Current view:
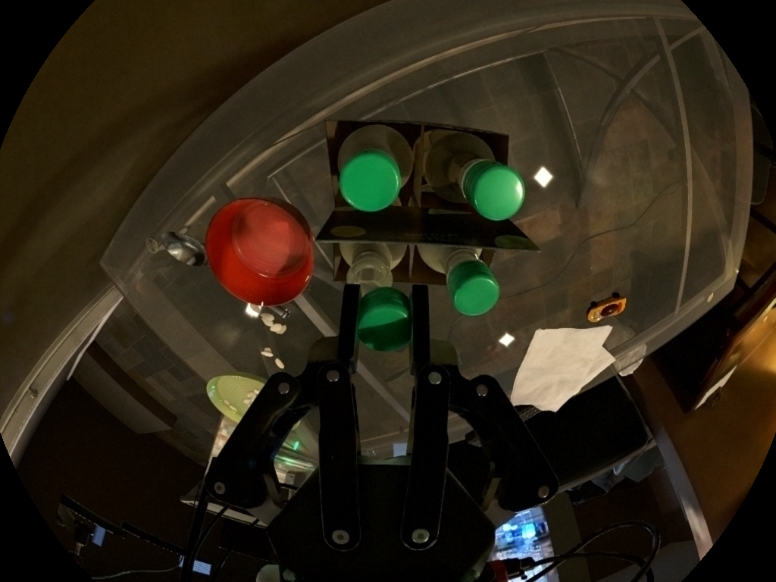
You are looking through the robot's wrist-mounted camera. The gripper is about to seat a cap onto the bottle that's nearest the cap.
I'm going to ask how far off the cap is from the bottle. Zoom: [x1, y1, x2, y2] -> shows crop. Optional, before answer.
[340, 240, 450, 350]
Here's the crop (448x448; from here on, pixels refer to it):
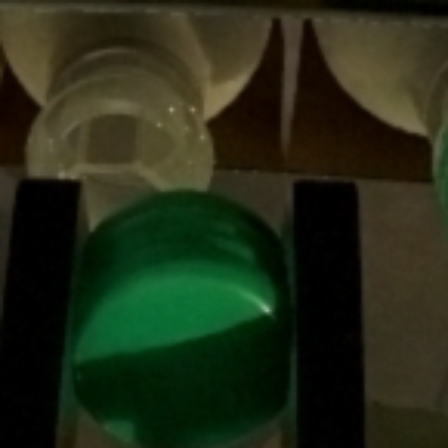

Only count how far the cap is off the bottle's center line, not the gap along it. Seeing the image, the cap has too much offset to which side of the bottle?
The right

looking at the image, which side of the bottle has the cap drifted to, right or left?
right

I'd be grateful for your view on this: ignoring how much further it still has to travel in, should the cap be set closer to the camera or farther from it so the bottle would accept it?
closer

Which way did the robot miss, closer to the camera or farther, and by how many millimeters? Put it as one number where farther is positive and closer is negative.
+1.3 mm

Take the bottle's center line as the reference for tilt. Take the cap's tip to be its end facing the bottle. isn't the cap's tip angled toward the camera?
no

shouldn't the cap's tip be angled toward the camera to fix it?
yes
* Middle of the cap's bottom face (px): x=183, y=281
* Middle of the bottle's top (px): x=113, y=228
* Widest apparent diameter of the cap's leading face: 216 px
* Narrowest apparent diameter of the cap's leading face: 183 px
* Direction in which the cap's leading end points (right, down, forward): [-0.01, -0.47, 0.88]
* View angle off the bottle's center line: 34 degrees

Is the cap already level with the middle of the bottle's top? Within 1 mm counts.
No
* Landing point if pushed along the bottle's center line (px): x=183, y=240
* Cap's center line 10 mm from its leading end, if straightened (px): x=183, y=335
